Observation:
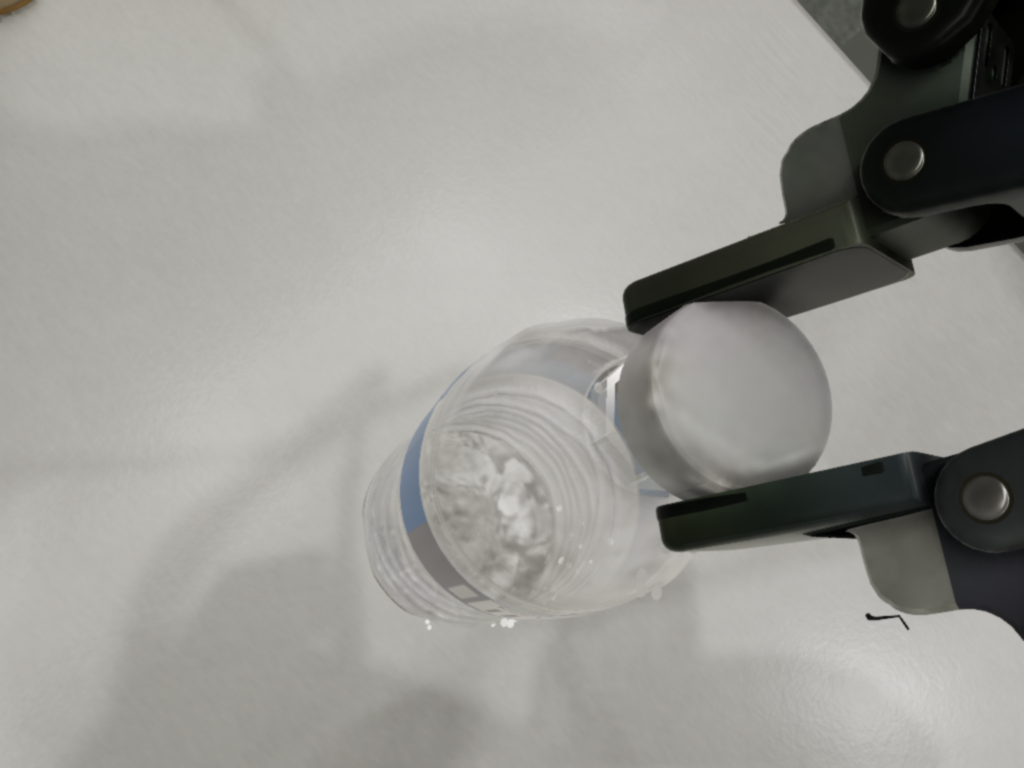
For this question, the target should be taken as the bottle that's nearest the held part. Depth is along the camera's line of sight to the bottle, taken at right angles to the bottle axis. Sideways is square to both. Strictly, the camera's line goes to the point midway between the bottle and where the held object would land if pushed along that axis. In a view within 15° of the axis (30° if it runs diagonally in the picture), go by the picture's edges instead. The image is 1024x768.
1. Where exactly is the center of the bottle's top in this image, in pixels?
(672, 414)
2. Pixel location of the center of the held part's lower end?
(703, 411)
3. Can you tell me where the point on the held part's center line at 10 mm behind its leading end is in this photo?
(738, 394)
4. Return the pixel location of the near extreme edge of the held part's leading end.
(626, 451)
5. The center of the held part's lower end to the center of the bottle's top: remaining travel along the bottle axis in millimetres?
11.6 mm
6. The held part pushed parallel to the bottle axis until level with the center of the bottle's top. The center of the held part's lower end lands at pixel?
(673, 426)
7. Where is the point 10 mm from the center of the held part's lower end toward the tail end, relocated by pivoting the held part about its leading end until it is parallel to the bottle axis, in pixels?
(733, 396)
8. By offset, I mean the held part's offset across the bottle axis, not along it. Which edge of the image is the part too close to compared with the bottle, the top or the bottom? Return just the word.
bottom
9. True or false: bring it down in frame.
False
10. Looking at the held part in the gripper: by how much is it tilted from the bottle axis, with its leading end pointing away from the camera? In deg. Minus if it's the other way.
-5
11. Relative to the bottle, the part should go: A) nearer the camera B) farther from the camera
B
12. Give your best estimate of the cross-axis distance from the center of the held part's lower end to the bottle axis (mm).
2.1 mm
